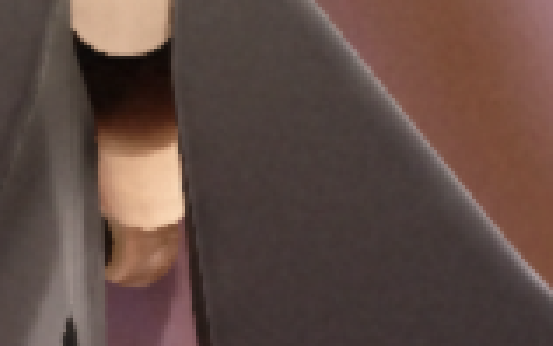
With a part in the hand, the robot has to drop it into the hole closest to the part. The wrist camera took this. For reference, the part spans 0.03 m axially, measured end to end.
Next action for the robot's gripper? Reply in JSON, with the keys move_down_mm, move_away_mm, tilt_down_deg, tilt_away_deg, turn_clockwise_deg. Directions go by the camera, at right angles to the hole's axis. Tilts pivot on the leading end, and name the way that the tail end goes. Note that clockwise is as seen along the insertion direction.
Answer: {"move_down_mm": 2.9, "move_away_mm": 0.4, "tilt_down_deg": 13, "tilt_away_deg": 18, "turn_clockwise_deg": 0}
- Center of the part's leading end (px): (147, 179)
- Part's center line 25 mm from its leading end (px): (130, 36)
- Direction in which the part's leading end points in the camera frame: [0.08, 0.35, 0.93]
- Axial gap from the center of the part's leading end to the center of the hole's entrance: 5.2 mm
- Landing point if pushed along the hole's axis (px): (118, 185)
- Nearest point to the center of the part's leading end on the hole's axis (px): (163, 233)
